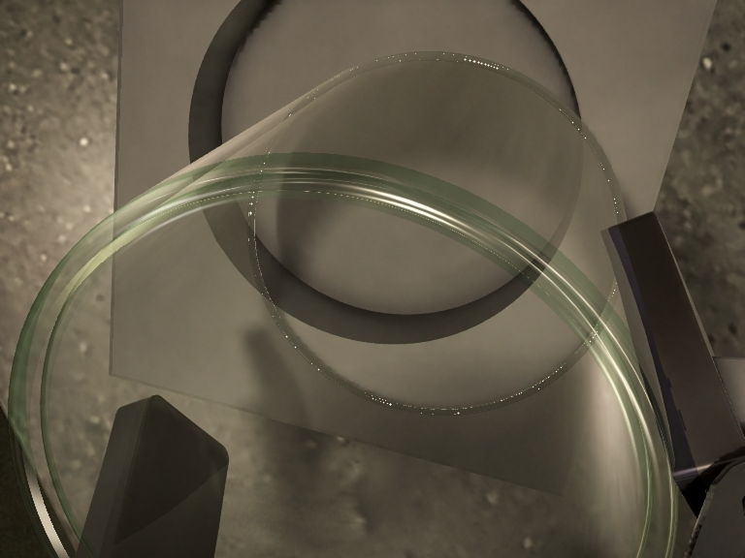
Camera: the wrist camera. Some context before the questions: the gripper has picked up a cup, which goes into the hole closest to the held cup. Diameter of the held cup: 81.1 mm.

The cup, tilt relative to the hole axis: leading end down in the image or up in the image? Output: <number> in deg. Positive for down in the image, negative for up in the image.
-1
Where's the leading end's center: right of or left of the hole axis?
Right
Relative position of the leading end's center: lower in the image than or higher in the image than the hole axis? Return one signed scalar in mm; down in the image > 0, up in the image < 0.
17.9
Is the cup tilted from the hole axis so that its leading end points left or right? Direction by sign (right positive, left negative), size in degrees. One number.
-1
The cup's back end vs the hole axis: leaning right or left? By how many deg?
Right, 1 deg
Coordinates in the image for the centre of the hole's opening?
(374, 160)
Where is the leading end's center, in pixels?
(428, 246)
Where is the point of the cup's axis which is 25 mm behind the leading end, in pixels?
(409, 288)
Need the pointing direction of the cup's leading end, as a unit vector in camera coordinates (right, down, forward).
[0.21, -0.35, 0.91]
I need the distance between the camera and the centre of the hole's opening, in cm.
16.6 cm
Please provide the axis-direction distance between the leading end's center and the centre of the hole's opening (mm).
0.7 mm
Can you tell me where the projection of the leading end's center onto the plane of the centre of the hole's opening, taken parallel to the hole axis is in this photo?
(429, 245)
